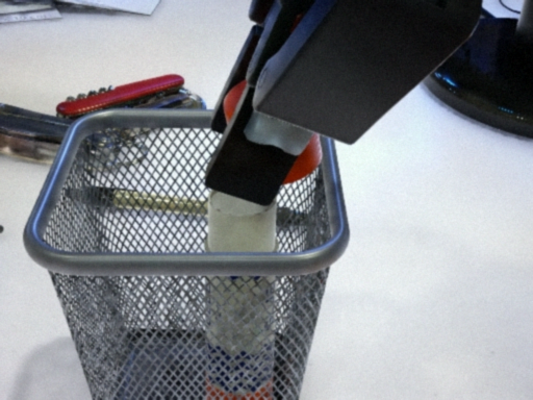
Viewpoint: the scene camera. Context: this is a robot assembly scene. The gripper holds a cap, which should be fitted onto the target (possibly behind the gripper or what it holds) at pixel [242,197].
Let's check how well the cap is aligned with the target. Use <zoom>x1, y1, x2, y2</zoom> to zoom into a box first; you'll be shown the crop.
<zoom>140, 60, 420, 340</zoom>
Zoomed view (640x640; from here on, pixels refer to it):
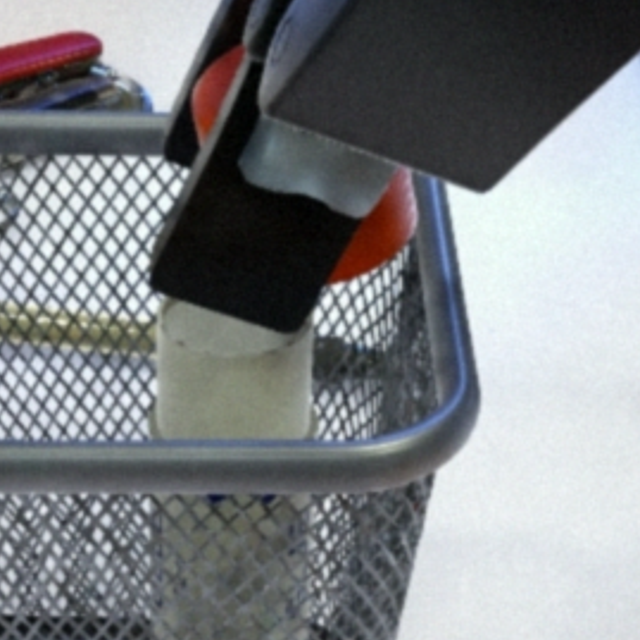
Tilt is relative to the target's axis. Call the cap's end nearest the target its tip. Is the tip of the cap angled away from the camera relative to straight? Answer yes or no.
yes
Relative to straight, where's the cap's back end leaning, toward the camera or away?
It's leaning toward the camera.
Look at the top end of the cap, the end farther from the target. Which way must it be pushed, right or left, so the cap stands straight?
Right
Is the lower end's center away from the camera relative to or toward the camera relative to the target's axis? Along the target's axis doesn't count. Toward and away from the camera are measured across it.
Toward
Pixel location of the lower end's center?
x=320, y=228
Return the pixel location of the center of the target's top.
x=235, y=313
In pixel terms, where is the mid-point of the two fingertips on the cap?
x=228, y=233
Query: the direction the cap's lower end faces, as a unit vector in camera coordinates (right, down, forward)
[0.17, 0.77, 0.61]
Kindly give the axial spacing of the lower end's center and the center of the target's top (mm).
20.9 mm
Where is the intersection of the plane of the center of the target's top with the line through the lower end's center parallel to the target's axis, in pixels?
x=315, y=354
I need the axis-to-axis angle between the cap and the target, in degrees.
13°
